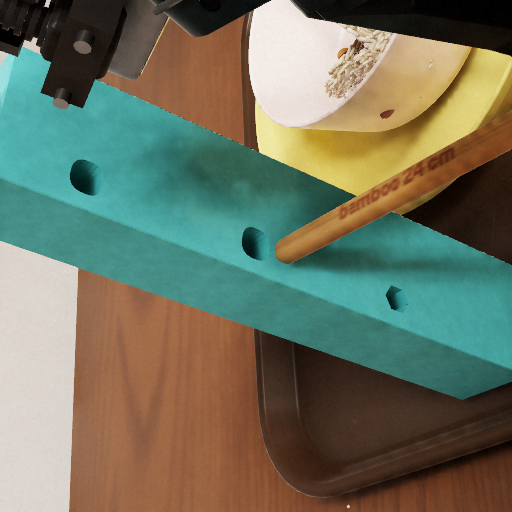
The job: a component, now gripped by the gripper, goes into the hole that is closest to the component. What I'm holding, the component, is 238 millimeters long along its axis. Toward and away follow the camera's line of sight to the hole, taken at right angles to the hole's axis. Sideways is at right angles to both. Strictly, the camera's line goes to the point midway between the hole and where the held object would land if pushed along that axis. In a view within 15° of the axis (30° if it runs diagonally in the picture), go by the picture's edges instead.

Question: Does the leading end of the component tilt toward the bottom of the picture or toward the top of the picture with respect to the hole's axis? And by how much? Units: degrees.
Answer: 3° up
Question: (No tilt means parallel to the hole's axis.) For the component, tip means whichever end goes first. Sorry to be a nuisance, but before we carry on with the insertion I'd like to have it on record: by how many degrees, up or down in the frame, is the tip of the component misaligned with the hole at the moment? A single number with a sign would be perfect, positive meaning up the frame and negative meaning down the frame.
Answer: +3°
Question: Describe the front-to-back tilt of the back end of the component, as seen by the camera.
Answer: Leaning away from the camera
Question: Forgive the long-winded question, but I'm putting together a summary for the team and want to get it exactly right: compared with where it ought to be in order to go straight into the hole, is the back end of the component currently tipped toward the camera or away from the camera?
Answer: Away
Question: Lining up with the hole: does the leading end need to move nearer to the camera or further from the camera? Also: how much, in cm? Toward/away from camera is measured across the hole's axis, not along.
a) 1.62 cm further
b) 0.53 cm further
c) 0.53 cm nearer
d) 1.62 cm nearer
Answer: c
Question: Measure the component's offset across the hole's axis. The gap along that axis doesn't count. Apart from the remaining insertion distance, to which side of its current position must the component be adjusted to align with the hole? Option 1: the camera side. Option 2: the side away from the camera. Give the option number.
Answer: 1
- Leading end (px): (282, 253)
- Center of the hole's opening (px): (255, 243)
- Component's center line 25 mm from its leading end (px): (338, 222)
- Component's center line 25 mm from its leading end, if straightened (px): (334, 219)
